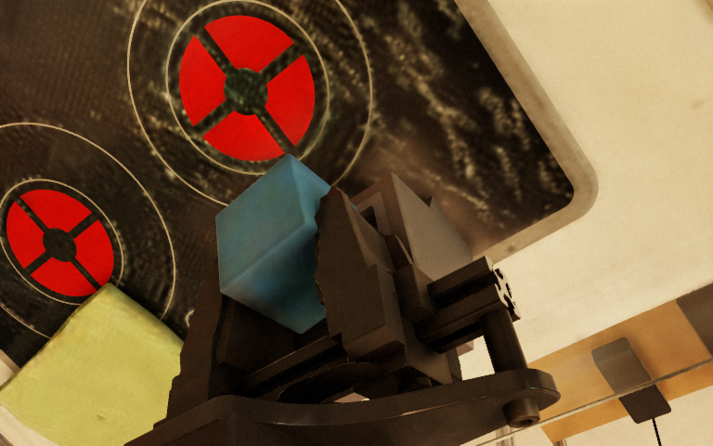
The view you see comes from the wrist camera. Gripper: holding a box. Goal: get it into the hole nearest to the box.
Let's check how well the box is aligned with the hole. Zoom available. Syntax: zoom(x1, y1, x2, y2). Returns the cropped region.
zoom(190, 130, 440, 380)
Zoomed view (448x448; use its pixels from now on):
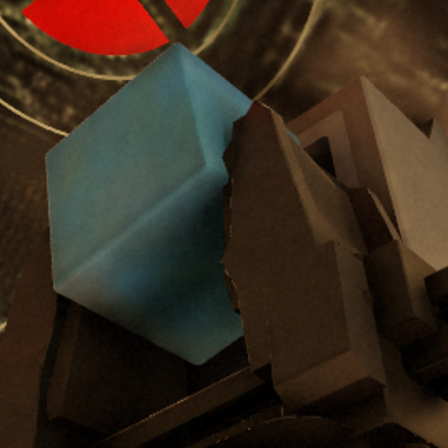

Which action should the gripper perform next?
Roll the box 8° clockwise, as seen from its tail end. Then slide it straight in.

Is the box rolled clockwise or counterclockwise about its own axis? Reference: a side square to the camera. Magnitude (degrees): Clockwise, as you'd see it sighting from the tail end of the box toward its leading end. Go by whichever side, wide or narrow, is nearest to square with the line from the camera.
clockwise, 29°

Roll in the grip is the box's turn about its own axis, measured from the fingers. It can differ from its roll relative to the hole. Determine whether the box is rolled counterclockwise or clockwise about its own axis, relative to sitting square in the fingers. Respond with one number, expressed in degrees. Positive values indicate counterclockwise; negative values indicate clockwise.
+9
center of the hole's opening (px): x=262, y=252
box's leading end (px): x=252, y=249
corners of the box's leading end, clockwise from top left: x=172, y=237, x=300, y=137, x=348, y=263, x=199, y=370
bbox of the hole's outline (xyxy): [183, 133, 360, 377]
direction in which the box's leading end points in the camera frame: [0.61, 0.48, 0.63]
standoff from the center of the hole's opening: 2.3 mm
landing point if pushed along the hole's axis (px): x=261, y=255
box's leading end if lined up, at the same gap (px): x=253, y=245
